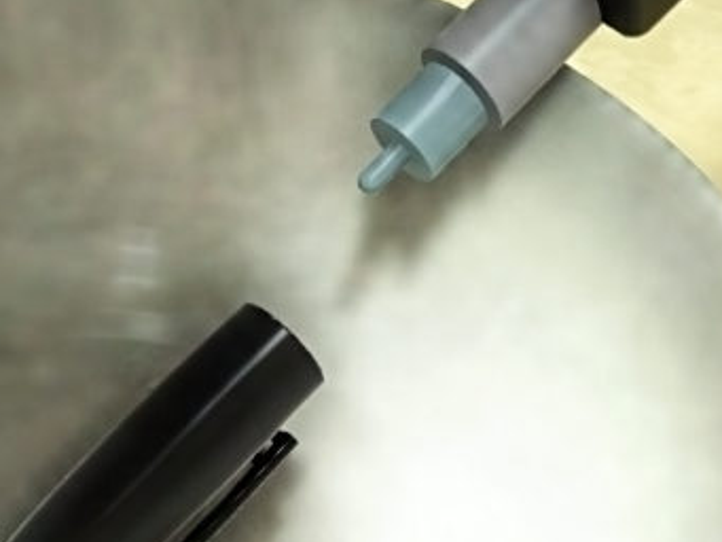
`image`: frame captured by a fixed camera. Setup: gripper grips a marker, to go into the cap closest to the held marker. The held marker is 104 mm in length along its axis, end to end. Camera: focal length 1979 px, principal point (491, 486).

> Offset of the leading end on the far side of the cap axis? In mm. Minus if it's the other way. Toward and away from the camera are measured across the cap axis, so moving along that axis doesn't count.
+1.2

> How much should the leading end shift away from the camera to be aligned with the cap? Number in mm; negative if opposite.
-1.2

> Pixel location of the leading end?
(361, 190)

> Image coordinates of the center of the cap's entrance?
(285, 342)

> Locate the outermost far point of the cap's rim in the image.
(278, 348)

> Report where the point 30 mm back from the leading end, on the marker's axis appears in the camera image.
(538, 11)

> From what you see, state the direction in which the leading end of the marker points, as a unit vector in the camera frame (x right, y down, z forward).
[-0.66, 0.72, -0.22]

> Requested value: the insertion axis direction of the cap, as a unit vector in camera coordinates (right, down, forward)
[-0.67, 0.71, -0.22]

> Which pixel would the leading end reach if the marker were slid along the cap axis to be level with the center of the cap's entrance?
(245, 304)

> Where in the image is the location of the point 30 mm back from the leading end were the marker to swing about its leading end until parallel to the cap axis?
(540, 14)

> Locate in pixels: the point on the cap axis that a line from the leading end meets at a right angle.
(401, 227)
